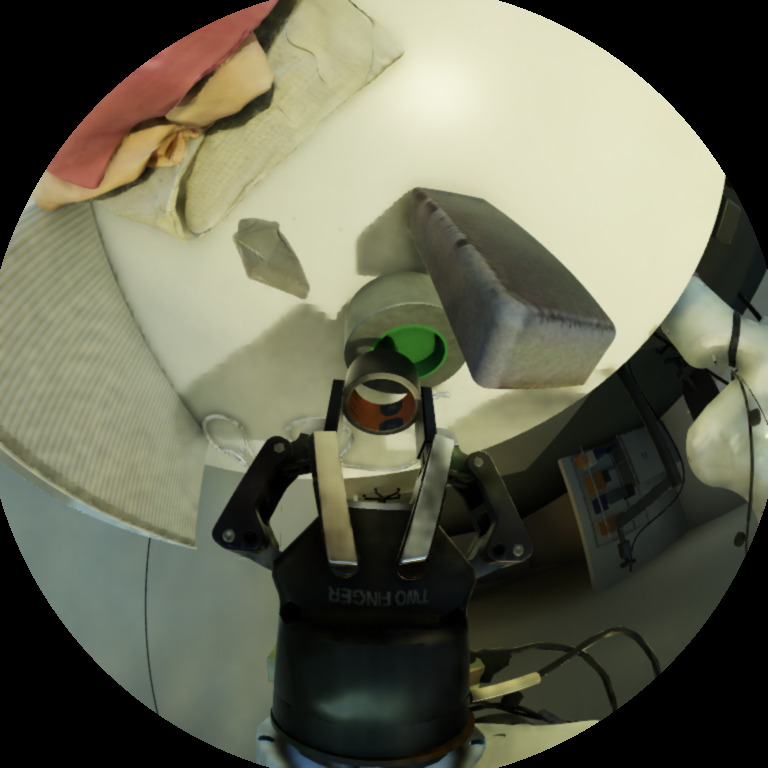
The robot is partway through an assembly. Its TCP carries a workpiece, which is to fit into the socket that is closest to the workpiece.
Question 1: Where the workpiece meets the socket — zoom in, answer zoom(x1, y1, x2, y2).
zoom(270, 240, 520, 490)
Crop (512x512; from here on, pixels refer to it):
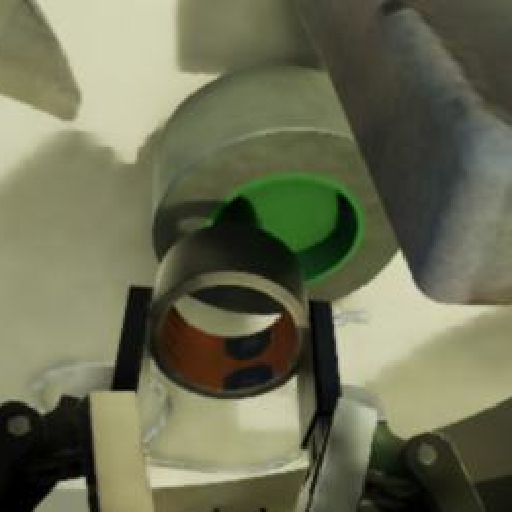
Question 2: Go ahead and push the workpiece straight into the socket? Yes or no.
No. Swing the workpiece's tail end 3° right and 16° away from the camera, pivoting on its leading end. Shift the workpiece 20 mm right and 3 mm away from the camera. Then push it straight in.
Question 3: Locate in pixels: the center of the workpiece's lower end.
x=230, y=288
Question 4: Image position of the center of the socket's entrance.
x=285, y=237
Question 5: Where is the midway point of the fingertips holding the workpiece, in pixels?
x=228, y=310
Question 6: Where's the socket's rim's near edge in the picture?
x=279, y=180
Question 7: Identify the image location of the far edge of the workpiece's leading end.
x=240, y=345
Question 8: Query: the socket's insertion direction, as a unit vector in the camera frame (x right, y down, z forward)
[-0.08, -0.78, 0.62]
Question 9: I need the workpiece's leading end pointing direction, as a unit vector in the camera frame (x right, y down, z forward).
[0.01, -0.58, 0.81]
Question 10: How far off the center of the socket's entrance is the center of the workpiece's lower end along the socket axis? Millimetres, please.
21 mm
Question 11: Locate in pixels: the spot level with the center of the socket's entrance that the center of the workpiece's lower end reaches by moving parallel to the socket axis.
x=225, y=240
